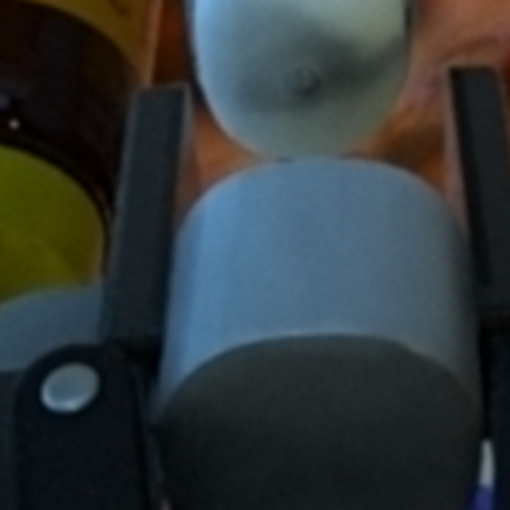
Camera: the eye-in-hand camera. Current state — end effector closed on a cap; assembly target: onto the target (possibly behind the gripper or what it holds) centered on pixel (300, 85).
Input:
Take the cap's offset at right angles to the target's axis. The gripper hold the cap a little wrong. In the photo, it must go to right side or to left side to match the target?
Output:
Left side

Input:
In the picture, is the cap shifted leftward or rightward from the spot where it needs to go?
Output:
It's shifted rightward.

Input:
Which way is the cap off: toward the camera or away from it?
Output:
Away from the camera, 1.7 mm.
